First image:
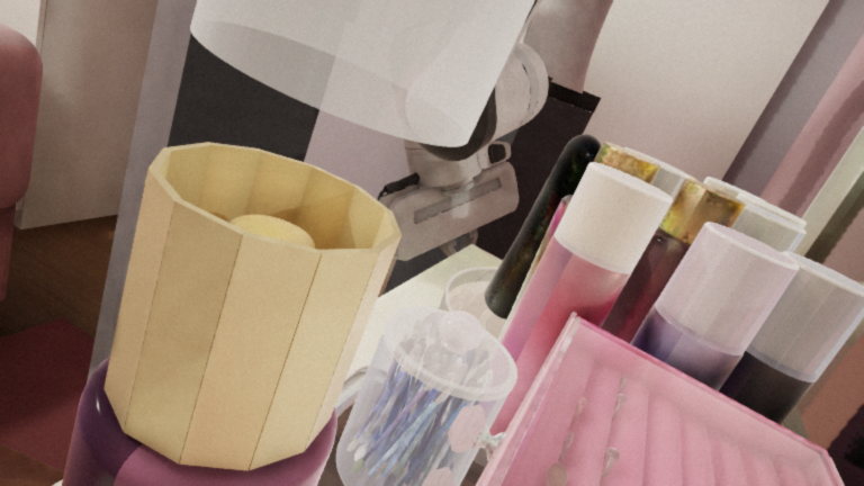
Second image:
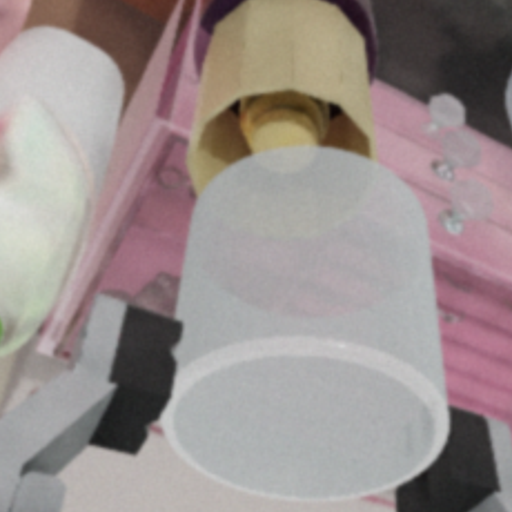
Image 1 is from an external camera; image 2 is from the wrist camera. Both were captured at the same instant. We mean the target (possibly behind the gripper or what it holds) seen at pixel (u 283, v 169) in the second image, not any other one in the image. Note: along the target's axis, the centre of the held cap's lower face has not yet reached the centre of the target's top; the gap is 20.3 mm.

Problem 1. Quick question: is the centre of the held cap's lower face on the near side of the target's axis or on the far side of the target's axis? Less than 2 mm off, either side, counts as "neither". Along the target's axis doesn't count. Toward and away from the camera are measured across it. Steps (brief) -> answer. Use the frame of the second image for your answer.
The second image: leading end at (308, 240), target at (283, 169)
The first image: leading end at (340, 82), target at (285, 192)
Let g be the gap along the axis, d the offset away from the second image's camera, and s the offset to the right in the second image
s ≈ 5.5 mm
In the second image it looks 14.4 mm out along the axis: 0.6 g + 0.8 d - 0.02 s = 14.4
In the first image it looks 20.8 mm out along the axis: 0.94 g - 0.03 d + 0.34 s = 20.8
Solving: g = 20.2 mm, d = 3.0 mm
=> far side
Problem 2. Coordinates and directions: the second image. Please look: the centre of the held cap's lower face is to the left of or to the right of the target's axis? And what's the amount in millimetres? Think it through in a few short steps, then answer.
Leading end at (308, 240), target at (283, 169)
Gap along the axis ≈ 20.3 mm
Pushed straight on, it lands at (308, 180)
Its miss has a component of 24.5 px right
Scale that way ≈ 4.47 px/mm
Offset = 24.5 / 4.47 = 5.5 mm
=> right, 5.5 mm
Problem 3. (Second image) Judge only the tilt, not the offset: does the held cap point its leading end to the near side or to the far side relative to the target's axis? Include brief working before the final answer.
If it were straight, the held cap would be seen about 42° from end-on
It's seen about 44° from end-on
Its rear end leans 44 - 42 = 2° to the far side, so its leading end points to the near side
=> near side
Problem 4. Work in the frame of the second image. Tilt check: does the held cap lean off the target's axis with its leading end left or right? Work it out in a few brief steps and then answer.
Leading end at (308, 240)
30 mm back along its center line: (303, 356)
If it were straight, that would be at (309, 352)
The difference has a component of 5.6 px left
At about 5.58 px/mm, that's 5.6 / 5.58 = 1.0 mm
Its rear end leans asin(1.0 / 30) = 2° that way, so its leading end points right
=> right
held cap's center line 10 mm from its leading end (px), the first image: (360, 25)
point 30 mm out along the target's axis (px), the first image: (337, 19)
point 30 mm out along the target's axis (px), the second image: (280, 261)
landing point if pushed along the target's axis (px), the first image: (307, 188)
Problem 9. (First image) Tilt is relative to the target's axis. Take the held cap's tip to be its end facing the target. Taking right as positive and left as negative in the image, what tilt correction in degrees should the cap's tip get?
3°
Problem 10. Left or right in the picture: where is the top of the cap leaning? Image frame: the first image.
Right
